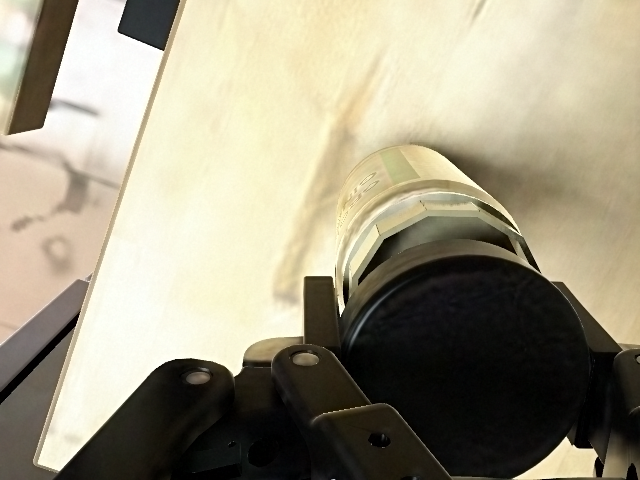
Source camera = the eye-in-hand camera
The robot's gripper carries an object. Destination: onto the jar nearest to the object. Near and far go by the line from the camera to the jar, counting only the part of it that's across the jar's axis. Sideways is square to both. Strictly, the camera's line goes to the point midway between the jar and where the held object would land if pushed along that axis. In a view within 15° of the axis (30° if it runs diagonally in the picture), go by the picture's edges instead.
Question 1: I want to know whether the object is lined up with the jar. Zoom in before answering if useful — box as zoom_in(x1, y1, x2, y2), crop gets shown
zoom_in(250, 90, 640, 480)
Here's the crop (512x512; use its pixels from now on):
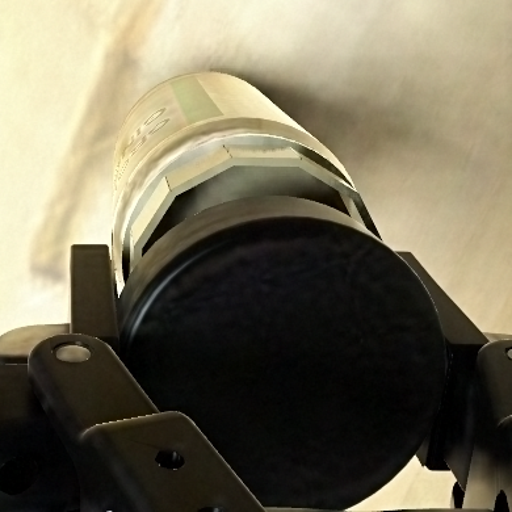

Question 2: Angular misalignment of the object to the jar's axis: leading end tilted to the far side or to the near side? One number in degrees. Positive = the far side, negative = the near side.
0

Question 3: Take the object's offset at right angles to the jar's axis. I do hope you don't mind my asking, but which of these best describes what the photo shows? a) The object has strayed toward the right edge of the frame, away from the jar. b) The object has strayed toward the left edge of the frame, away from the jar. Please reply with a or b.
b

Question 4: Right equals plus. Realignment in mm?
4 mm

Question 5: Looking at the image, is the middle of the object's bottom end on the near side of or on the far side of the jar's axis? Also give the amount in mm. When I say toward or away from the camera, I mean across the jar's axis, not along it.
Far side, 7 mm

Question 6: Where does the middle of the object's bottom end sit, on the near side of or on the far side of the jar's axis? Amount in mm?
Far side, 7 mm

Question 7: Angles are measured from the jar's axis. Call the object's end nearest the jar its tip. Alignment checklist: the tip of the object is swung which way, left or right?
left

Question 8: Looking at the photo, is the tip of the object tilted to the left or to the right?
To the left.
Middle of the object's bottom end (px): x=261, y=341
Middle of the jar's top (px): x=257, y=281
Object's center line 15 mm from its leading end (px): x=282, y=381
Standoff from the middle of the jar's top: 7 mm
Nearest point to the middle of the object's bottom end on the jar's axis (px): x=265, y=296
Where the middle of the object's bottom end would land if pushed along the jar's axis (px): x=253, y=324
